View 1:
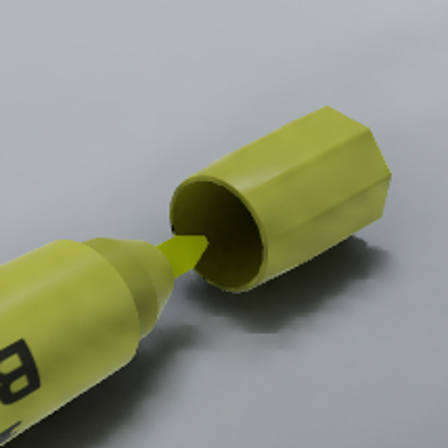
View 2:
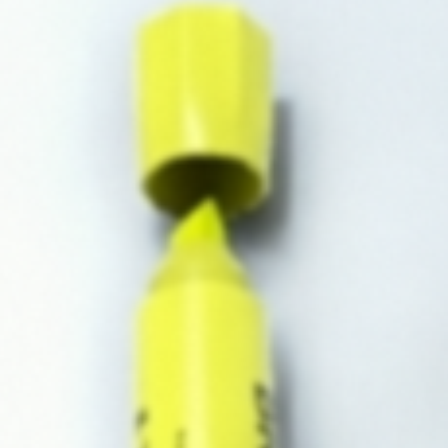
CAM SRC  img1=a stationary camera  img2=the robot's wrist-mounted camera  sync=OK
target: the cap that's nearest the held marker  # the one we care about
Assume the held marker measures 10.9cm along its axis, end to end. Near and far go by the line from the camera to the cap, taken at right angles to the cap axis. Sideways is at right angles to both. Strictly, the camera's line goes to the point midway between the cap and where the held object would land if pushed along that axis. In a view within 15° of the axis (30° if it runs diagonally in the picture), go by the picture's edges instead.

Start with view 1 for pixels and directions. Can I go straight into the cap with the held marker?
Yes. It's lined up and straight, so slide it straight in.
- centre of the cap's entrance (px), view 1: [216, 234]
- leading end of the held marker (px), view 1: [197, 243]
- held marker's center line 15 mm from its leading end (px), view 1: [94, 300]
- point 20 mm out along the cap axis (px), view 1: [77, 311]
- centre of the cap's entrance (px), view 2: [203, 187]
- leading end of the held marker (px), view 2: [200, 206]
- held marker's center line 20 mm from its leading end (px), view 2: [204, 344]
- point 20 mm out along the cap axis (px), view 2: [205, 325]
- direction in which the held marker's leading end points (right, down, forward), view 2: [-0.05, -0.78, 0.62]
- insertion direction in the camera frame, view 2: [-0.03, -0.79, 0.61]
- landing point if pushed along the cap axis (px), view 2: [199, 189]
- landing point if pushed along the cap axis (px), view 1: [213, 235]
